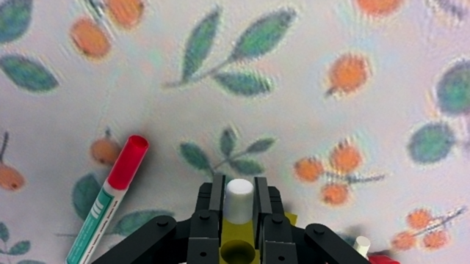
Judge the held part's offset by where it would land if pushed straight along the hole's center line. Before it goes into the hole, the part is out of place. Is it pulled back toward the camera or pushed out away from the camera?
Pulled back
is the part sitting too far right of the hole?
no
